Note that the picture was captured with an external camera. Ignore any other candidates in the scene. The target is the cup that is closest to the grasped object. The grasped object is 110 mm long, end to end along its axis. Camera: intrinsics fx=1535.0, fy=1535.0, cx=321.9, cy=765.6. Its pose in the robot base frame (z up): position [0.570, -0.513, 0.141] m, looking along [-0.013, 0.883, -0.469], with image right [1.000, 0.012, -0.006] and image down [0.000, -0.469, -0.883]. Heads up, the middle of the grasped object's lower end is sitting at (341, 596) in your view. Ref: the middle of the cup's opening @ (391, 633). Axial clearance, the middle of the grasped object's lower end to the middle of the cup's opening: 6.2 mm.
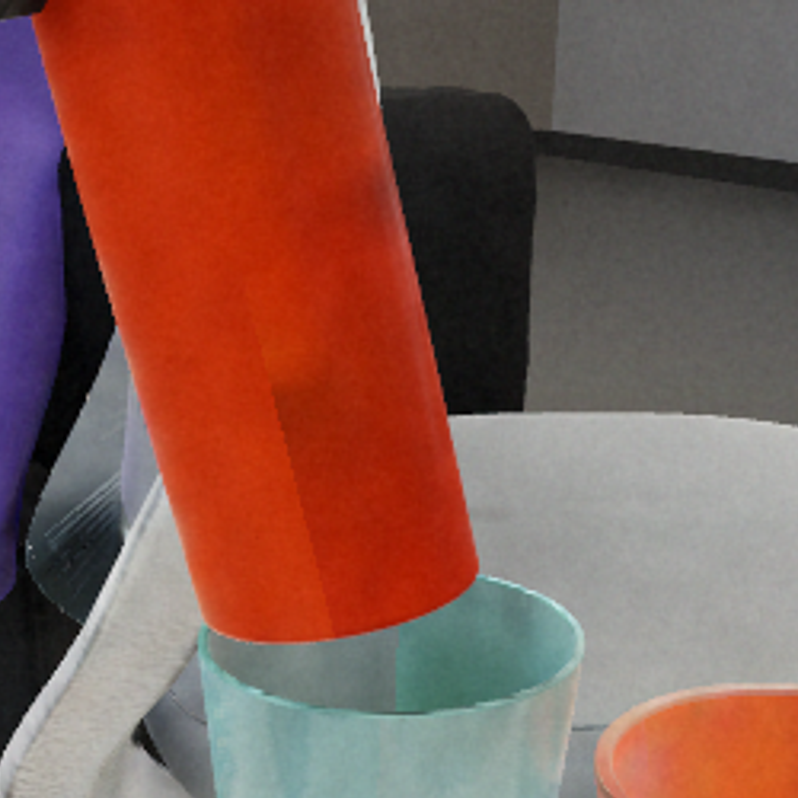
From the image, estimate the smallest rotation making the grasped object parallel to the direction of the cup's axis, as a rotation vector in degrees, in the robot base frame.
[5, 10, 0]

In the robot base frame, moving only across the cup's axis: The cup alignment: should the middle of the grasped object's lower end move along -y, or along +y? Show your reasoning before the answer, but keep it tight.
Move right ≈ 6.2 mm, along [1.00, -0.02, 0.00]
Move farther from the camera ≈ 3.4 mm, along [0.02, 1.00, 0.00]
y: 6.2 × -0.02 + 3.4 × 1.0 = 3.3 mm
Answer: +y

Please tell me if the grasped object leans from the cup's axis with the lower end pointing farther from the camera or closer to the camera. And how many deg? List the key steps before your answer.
If it were straight, the grasped object would be seen about 68° from end-on
It's seen about 73° from end-on
Its upper end leans 73 - 68 = 5° farther from the camera, so its lower end points closer to the camera
Answer: Closer, 5 deg

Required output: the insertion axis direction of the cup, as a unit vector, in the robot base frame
[0.00, 0.00, -1.00]

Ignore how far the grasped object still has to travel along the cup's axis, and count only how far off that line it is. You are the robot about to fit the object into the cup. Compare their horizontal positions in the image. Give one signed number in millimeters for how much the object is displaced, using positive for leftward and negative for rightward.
+6.2 mm

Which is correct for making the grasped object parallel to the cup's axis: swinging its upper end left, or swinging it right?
Right

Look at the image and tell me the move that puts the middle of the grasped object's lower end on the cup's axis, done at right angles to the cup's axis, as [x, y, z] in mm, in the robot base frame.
[6.2, 3.3, 0.0]

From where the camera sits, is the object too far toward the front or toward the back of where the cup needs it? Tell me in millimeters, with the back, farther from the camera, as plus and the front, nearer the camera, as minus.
-3.4 mm

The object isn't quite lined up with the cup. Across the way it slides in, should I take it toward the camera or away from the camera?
away

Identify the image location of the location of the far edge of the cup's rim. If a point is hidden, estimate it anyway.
(389, 567)

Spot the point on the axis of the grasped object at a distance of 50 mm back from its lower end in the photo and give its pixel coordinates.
(261, 158)

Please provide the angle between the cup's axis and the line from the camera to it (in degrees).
67 deg

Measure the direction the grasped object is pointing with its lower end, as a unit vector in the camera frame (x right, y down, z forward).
[0.18, 0.90, 0.39]

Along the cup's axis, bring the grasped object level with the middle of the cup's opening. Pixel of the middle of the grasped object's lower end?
(341, 644)

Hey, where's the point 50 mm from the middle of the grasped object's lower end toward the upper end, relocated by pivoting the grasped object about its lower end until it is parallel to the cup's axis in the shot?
(341, 152)
